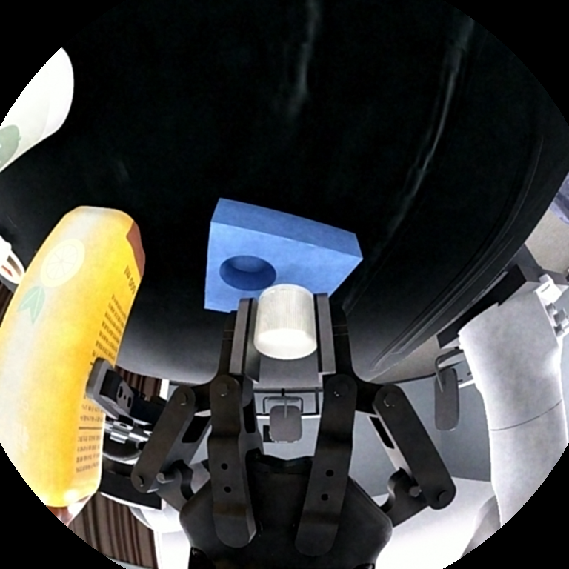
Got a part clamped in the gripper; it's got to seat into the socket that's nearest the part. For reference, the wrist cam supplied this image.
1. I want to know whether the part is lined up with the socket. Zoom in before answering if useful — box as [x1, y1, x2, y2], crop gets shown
[130, 180, 370, 420]
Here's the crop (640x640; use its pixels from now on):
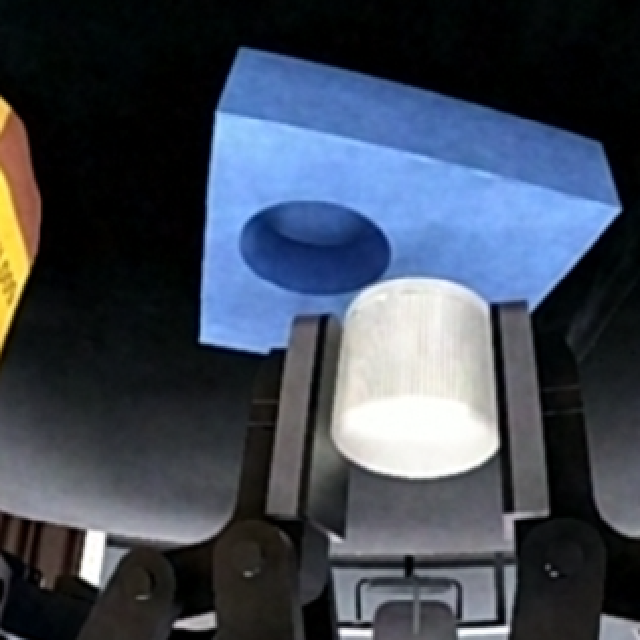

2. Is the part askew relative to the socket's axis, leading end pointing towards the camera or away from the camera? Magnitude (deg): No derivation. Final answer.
7.2° away

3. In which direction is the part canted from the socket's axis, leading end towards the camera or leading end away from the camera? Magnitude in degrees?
7.2° away

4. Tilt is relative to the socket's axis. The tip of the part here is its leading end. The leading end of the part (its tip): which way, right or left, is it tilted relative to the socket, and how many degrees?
Right, 2.8°

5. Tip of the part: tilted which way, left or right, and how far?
2.8° to the right

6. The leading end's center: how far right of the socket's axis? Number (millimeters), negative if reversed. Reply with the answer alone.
21.9

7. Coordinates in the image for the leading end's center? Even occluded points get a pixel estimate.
(419, 328)

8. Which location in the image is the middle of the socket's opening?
(314, 253)

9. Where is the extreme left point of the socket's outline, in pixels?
(239, 249)

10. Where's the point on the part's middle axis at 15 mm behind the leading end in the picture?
(417, 394)

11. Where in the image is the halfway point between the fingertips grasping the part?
(416, 363)

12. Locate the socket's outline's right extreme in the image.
(391, 257)

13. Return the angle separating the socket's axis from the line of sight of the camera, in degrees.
52.8

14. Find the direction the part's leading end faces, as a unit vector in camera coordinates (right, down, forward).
[0.03, -0.73, 0.68]

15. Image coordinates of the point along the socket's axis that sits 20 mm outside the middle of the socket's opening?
(305, 336)

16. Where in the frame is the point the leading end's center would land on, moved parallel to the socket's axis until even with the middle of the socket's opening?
(418, 257)
